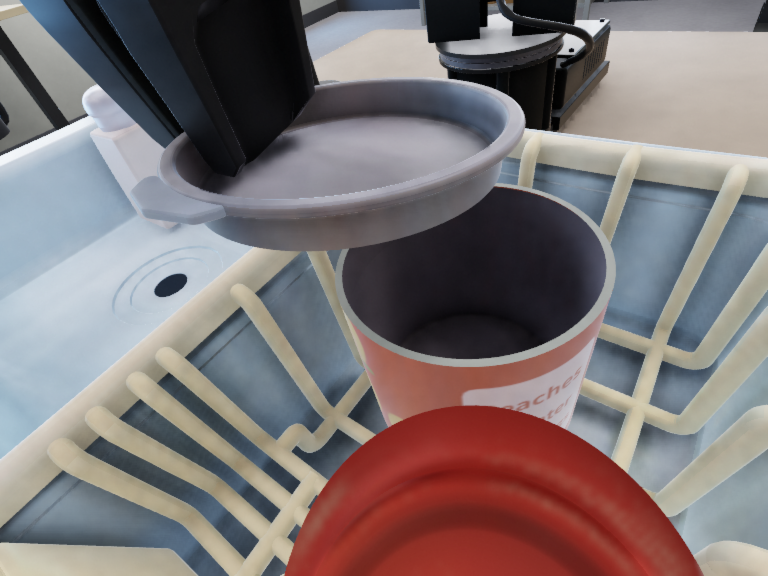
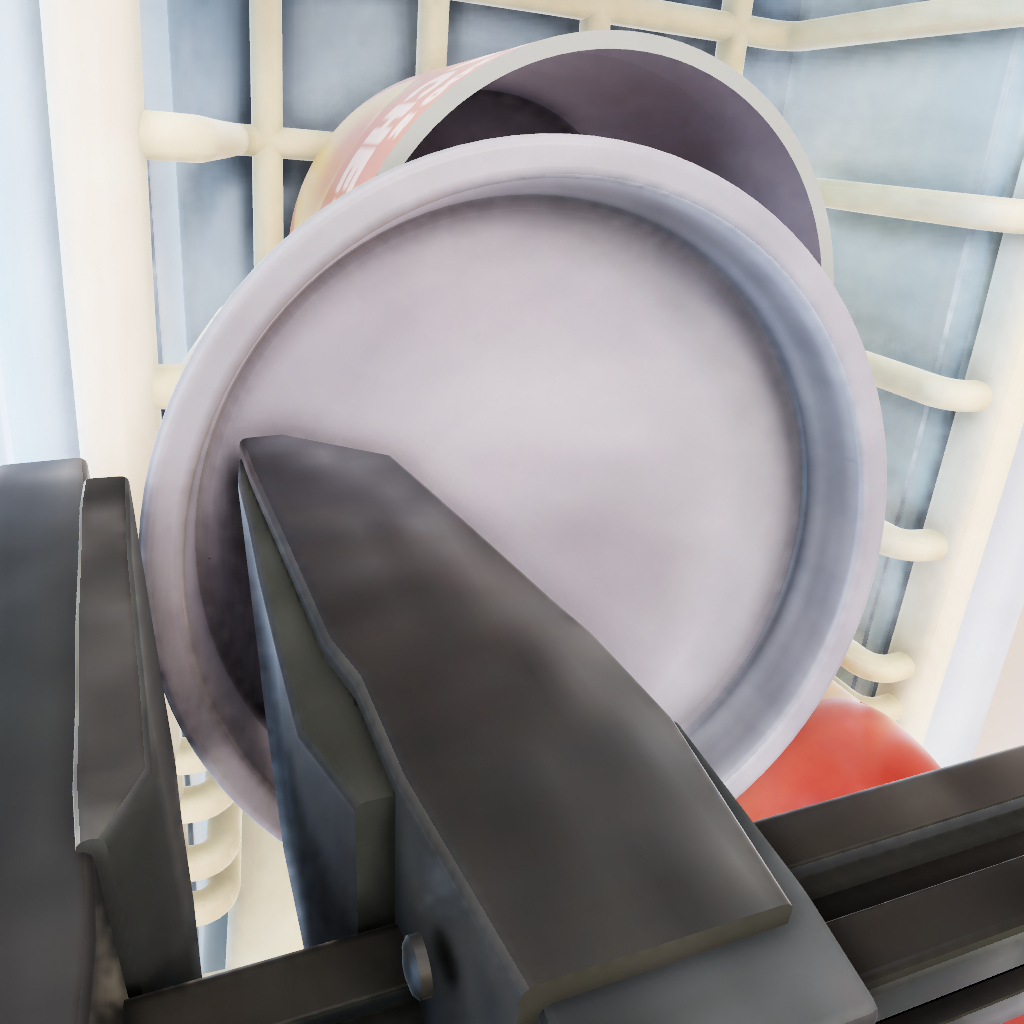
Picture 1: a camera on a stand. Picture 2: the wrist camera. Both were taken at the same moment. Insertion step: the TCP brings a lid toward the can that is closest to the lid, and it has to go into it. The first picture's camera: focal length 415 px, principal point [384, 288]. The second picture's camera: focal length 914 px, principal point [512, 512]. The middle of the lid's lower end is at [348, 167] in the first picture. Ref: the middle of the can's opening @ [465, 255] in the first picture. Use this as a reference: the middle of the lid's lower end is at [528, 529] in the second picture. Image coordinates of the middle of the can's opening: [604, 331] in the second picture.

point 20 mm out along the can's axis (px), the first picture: [462, 180]
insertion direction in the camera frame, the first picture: [0.17, 0.70, 0.69]
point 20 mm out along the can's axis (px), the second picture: [687, 372]
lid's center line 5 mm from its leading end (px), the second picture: [548, 545]
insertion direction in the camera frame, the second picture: [-0.32, -0.37, 0.87]
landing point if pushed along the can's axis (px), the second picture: [450, 440]
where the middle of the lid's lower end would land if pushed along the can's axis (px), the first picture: [373, 267]
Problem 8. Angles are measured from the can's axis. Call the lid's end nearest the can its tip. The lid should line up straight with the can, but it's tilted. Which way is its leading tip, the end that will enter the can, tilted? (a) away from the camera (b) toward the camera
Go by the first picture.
b
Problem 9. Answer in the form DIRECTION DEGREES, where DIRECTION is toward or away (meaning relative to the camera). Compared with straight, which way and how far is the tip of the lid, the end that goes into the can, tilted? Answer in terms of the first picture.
toward 5
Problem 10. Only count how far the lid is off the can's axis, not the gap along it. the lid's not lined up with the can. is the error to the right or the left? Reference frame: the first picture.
to the left
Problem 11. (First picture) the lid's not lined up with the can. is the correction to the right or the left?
to the right
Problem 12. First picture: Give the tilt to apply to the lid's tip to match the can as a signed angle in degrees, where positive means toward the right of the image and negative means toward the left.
+4°
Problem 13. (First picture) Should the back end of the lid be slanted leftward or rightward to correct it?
It should be slanted leftward.
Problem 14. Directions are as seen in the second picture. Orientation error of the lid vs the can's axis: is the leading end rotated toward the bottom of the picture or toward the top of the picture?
down
